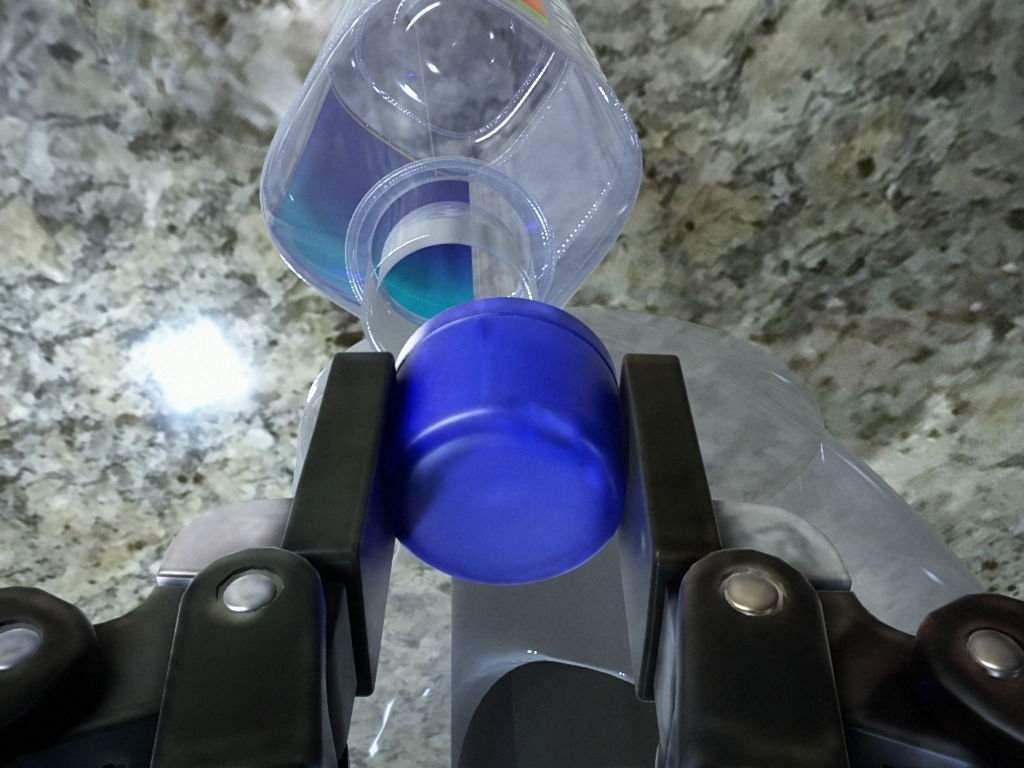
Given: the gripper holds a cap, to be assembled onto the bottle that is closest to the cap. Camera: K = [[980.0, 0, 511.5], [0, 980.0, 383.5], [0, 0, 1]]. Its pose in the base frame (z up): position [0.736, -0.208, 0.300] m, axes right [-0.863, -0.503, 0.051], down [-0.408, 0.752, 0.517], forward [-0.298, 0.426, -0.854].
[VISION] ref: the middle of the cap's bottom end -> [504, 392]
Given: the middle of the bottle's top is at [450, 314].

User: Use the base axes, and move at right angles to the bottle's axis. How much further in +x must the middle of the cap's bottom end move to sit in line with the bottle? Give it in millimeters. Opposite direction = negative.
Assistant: 9.8

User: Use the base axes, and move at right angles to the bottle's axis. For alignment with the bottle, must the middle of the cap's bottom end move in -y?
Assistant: yes

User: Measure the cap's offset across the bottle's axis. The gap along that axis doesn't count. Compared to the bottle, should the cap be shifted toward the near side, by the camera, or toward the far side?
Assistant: Toward the near side, 7.3 mm.

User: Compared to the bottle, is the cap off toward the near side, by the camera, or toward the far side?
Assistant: Toward the far side, 7.3 mm.

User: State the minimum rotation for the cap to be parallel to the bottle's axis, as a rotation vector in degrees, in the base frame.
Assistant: [6, 0, 0]

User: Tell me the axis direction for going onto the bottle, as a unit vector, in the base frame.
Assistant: [0.00, 0.00, -1.00]

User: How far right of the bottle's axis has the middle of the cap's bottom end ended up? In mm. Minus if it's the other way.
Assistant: 7.0

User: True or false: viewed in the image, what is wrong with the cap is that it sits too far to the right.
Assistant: True

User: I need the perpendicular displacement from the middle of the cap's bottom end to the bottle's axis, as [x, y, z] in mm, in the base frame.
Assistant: [9.8, -2.6, 0.0]

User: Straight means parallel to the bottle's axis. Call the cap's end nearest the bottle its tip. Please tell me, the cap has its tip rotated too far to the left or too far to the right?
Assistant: Too far to the right.

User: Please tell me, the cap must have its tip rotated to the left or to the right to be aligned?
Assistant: To the left.

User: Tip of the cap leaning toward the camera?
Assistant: Yes

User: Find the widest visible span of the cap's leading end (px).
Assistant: 225 px

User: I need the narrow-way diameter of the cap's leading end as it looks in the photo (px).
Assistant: 181 px

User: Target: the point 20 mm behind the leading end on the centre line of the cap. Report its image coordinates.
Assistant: [503, 491]

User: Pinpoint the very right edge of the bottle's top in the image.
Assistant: [541, 311]

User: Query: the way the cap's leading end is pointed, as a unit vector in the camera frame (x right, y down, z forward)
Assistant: [0.00, -0.59, 0.81]

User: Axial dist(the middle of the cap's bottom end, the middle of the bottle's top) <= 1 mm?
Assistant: no

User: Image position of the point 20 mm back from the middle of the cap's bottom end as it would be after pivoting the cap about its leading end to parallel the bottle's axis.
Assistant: [512, 480]

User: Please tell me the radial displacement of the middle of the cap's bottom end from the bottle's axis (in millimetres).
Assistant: 10.1 mm
